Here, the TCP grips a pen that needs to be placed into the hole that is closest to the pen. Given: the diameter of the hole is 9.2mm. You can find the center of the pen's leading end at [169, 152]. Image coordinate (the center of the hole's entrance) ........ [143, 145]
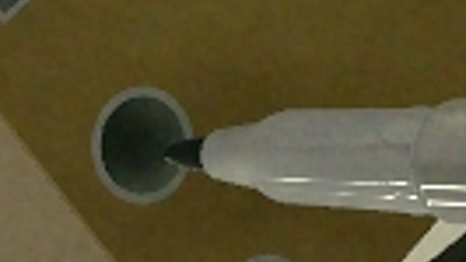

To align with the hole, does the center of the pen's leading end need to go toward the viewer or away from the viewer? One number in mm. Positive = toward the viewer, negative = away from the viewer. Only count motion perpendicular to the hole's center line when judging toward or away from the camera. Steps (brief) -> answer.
Leading end at [169, 152], hole at [143, 145]
Gap along the axis ≈ 4.2 mm
Pushed straight in, it lands at [145, 151]
Its miss has a component of 2.2 px away from the viewer
Scale that way ≈ 9.19 px/mm
Offset = 2.2 / 9.19 = 0.2 mm
Answer: 0.2
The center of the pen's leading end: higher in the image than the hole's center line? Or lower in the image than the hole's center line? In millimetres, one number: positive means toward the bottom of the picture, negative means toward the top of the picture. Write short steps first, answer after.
Leading end at [169, 152], hole at [143, 145]
Gap along the axis ≈ 4.2 mm
Pushed straight in, it lands at [145, 151]
Its miss has a component of 6.5 px toward the bottom of the picture
Scale that way ≈ 10.69 px/mm
Offset = 6.5 / 10.69 = 0.6 mm
Answer: 0.6
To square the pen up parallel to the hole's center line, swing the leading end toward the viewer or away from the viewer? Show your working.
If it were straight, the pen would be seen about 33° from end-on
It's seen about 39° from end-on
Its rear end leans 39 - 33 = 6° away from the viewer, so its leading end points toward the viewer
Answer: away
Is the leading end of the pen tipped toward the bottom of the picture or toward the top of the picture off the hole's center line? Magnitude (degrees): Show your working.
Leading end at [169, 152]
30 mm back along its center line: [400, 159]
If it were straight, that would be at [372, 161]
The difference has a component of 2.4 px toward the top of the picture
At about 12.17 px/mm, that's 2.4 / 12.17 = 0.2 mm
Its rear end leans asin(0.2 / 30) = 0° that way
Answer: 0 degrees
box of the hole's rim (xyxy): [100, 96, 185, 194]
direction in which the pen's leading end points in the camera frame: [-0.74, -0.01, 0.67]
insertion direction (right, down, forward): [-0.67, -0.01, 0.75]
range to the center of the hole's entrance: 20.3 cm
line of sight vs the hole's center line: 32 degrees
